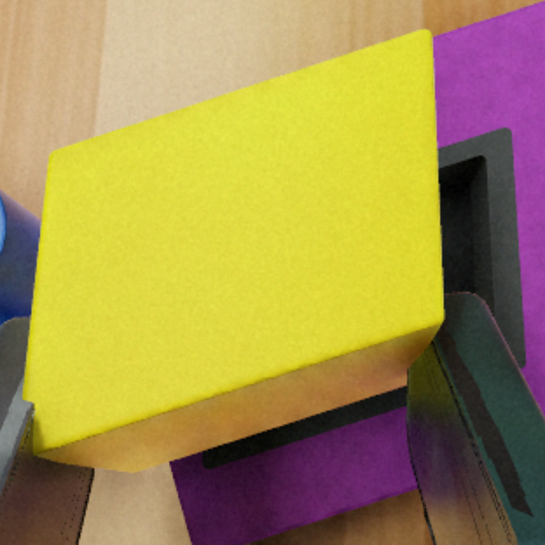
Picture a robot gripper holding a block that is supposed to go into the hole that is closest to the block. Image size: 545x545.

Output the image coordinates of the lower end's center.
(271, 321)
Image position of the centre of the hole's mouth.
(362, 292)
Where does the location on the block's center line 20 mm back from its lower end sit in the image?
(256, 287)
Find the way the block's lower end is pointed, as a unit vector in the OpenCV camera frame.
[0.12, 0.30, 0.95]
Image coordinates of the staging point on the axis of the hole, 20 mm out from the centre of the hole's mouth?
(371, 265)
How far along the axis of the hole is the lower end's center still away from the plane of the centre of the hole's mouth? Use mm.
Hard to tell from nearly end-on: roughly 4 to 17 mm. A side view would help.
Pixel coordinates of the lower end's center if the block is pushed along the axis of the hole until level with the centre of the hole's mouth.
(274, 329)
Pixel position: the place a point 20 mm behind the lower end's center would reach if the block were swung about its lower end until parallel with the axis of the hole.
(262, 298)
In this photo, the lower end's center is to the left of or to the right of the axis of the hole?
Left
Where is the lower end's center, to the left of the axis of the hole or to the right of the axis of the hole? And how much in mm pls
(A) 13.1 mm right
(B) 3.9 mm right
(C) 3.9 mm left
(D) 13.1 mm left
D
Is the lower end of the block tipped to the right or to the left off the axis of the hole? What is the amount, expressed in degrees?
2 degrees right
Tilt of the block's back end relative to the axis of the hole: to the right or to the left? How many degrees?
2 degrees left
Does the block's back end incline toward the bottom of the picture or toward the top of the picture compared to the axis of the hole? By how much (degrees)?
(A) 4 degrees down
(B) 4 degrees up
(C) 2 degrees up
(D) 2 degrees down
B
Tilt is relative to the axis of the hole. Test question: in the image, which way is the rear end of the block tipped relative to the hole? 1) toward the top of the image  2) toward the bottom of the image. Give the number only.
1
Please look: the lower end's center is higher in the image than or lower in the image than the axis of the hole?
Lower
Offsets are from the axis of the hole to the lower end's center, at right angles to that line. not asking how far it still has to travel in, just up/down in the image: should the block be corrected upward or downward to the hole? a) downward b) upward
b
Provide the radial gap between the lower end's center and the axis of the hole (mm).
14.1
